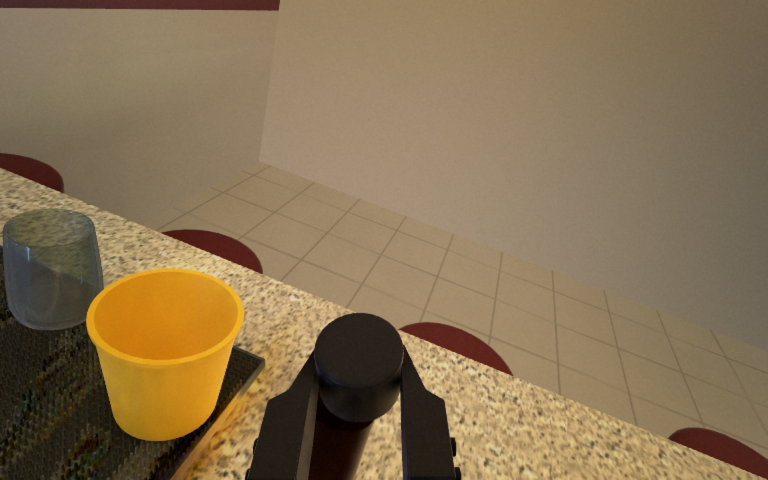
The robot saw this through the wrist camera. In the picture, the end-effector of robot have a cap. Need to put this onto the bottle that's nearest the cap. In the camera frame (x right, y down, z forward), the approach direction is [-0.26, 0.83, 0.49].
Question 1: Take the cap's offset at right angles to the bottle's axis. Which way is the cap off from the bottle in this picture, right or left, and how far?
Right, 4 mm
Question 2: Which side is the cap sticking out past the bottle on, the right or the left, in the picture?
right
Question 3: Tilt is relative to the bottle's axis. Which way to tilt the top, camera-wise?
Away from the camera.
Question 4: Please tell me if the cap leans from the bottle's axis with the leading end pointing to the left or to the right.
Right
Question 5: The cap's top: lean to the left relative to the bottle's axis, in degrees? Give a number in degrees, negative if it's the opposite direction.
11
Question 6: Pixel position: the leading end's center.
(360, 383)
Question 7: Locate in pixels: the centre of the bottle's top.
(343, 399)
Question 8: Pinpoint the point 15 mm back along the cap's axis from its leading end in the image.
(359, 361)
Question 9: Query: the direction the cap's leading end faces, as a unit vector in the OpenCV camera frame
[-0.02, 0.73, 0.68]
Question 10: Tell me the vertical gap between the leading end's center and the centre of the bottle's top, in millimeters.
10
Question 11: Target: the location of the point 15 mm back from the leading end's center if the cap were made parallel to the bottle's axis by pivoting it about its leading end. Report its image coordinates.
(369, 354)
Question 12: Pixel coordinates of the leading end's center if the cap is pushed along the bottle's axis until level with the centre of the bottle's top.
(353, 401)
